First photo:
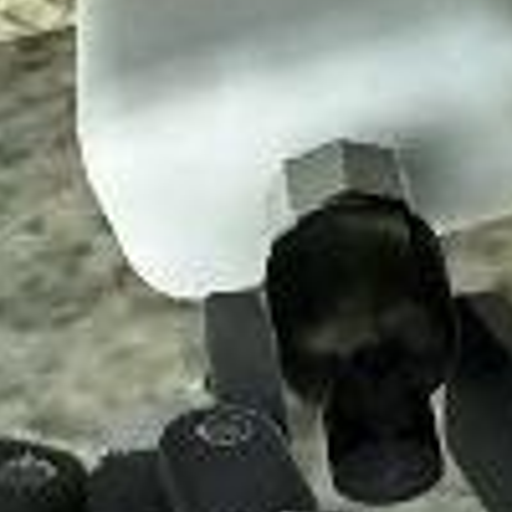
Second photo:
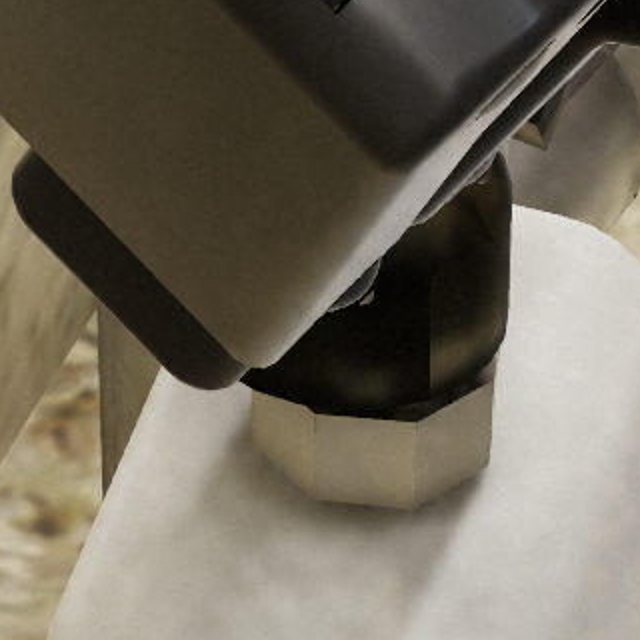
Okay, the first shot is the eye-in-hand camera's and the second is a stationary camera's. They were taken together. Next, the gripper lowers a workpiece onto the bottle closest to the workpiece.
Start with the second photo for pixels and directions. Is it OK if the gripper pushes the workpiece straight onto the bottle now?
Not yet. Move the workpiece 3 mm to the right. Then slide it straight on.
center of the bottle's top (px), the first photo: [347, 242]
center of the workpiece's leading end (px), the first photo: [353, 268]
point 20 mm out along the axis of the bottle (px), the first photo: [370, 369]
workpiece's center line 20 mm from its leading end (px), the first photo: [375, 399]
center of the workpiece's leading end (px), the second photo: [340, 307]
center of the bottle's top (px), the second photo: [377, 335]
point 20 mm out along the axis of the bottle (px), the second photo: [384, 133]
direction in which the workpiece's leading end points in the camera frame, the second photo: [0.02, 0.75, 0.66]
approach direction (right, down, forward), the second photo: [0.00, 0.74, 0.68]
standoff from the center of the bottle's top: 2 mm
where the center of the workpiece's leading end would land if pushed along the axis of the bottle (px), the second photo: [339, 326]
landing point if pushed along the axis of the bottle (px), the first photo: [351, 256]
